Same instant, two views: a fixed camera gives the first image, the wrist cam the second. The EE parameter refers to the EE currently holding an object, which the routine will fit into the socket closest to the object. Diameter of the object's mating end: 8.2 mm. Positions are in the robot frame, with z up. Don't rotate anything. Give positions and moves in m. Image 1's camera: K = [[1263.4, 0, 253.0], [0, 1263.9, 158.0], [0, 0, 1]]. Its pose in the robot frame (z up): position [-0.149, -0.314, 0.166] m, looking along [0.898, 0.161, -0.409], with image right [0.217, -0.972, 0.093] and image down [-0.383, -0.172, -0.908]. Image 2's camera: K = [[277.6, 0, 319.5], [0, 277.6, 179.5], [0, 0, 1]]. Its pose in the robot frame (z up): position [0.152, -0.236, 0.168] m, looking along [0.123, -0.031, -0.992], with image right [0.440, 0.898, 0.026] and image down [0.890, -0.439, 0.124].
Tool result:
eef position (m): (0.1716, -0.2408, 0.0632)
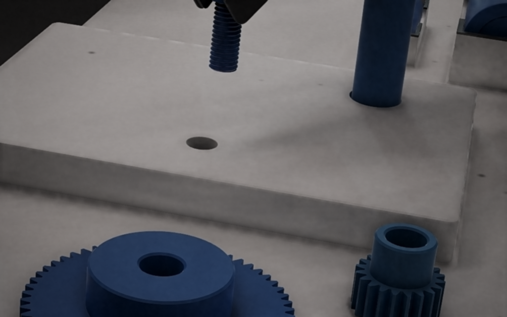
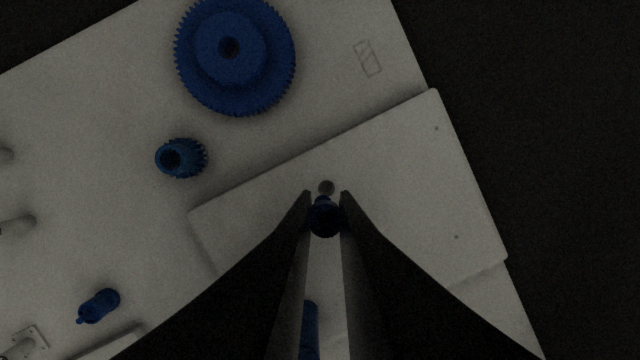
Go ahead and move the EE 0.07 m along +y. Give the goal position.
(0.1716, -0.1708, 0.0632)
